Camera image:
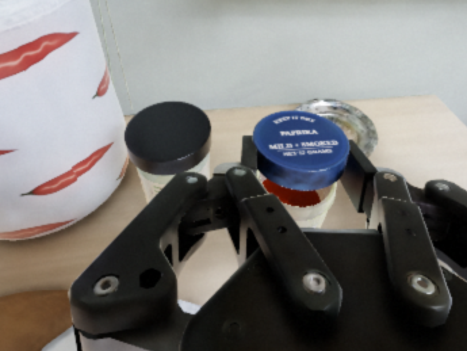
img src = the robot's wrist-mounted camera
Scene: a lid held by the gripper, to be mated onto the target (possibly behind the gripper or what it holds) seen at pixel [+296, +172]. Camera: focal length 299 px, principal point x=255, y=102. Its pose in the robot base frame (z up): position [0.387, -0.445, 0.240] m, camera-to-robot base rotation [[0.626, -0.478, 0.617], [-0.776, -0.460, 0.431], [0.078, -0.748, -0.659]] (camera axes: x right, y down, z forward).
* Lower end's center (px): x=297, y=154
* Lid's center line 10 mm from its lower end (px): x=300, y=140
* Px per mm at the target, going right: 1.8
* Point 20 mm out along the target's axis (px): x=302, y=149
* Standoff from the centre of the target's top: 1.16 cm
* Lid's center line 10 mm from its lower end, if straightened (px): x=300, y=142
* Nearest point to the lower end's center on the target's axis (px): x=300, y=159
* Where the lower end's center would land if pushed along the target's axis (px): x=294, y=167
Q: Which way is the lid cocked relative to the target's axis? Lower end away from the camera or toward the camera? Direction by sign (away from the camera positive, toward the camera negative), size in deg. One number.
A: -8
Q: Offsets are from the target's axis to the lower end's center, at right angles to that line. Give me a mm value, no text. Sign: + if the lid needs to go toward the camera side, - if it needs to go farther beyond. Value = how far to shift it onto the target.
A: 2.8
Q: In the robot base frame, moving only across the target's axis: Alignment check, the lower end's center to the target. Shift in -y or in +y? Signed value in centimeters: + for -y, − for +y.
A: 0.28
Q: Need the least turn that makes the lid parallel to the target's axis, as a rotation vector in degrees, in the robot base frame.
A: [7, -6, 0]
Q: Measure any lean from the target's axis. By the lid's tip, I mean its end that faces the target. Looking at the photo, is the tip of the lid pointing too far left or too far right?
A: It's pointing too far right.
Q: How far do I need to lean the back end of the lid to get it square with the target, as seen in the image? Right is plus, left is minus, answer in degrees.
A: 4°
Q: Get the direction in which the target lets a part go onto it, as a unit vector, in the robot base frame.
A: [0.00, 0.00, -1.00]
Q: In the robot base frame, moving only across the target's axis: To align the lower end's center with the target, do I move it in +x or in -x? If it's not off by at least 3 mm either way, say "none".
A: none
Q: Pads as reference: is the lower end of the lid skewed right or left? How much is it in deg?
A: 1 degree right
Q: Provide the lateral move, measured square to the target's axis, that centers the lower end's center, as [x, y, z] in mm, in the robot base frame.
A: [-1.9, -2.8, 0.0]
